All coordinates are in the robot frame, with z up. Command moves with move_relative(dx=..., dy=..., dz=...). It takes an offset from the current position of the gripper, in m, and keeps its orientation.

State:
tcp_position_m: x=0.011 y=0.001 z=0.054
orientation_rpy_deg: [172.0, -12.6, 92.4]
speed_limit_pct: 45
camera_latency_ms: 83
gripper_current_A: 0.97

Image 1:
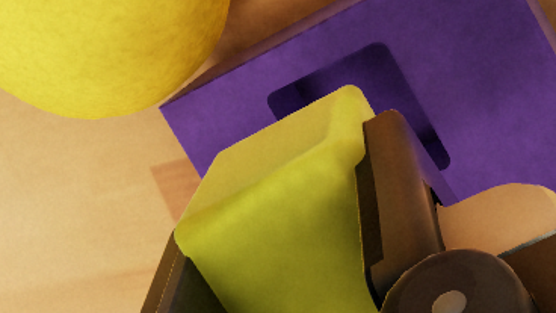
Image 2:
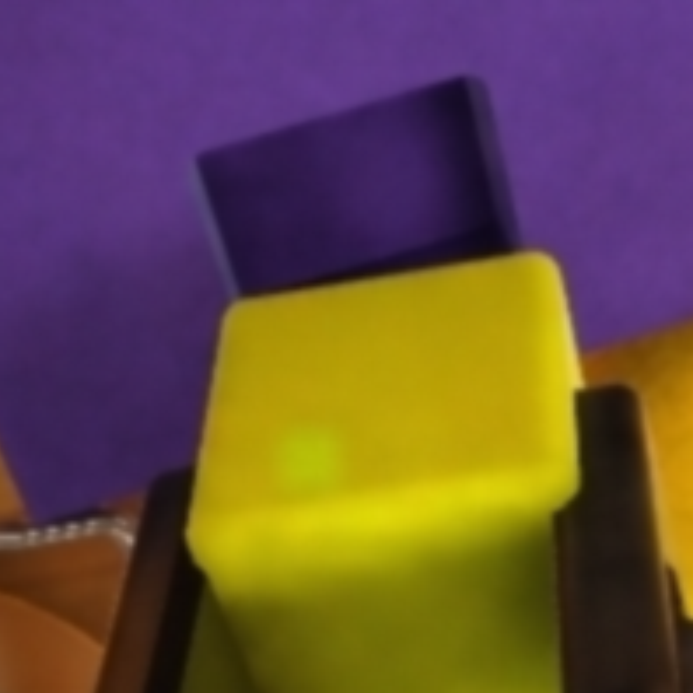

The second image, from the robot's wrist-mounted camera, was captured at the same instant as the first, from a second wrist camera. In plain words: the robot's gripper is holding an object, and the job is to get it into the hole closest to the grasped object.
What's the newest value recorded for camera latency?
83 ms
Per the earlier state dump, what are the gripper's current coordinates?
x=0.011 y=0.001 z=0.054
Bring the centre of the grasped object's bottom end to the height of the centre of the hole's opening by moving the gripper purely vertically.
move_relative(dx=0.000, dy=0.000, dz=-0.025)
